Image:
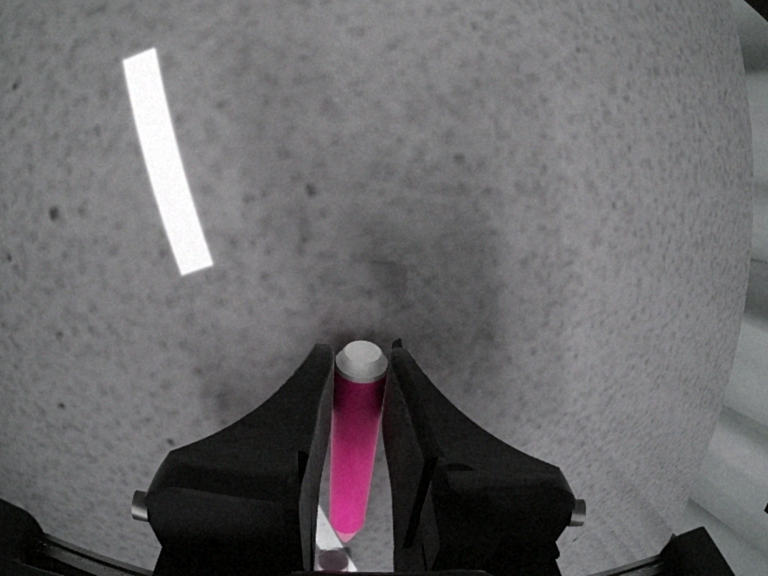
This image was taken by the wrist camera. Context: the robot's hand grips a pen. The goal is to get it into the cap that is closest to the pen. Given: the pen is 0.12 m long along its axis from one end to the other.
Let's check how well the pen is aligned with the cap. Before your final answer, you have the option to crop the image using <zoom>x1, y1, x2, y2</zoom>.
<zoom>300, 476, 400, 576</zoom>
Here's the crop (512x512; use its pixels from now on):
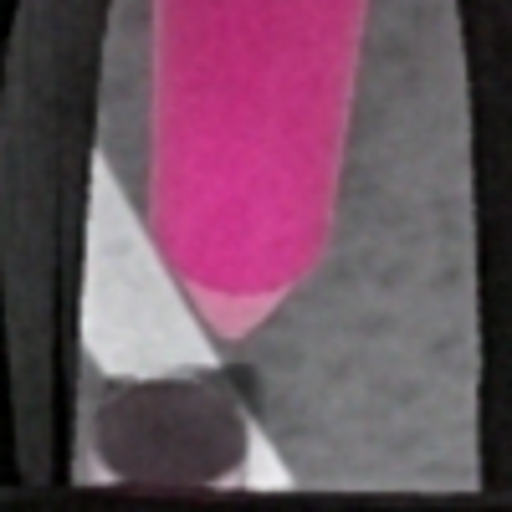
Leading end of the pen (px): (230, 327)
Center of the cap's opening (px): (168, 436)
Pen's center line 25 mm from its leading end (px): (241, 209)
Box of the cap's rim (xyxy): [97, 382, 240, 492]
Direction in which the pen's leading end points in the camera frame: [-0.11, 0.88, 0.47]
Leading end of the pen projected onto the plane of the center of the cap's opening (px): (226, 421)
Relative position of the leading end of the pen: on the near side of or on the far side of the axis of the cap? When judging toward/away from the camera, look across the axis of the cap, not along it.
Far side
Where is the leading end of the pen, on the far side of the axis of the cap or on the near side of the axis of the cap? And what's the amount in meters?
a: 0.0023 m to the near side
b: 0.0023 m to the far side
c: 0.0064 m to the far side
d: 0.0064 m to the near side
b
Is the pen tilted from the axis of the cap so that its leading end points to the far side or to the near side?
Far side
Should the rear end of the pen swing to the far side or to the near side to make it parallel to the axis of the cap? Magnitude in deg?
12° to the far side
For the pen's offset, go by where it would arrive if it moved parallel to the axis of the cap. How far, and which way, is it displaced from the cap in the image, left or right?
5.7 mm right
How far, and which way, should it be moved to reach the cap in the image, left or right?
5.7 mm left
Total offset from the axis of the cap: 0.0062 m
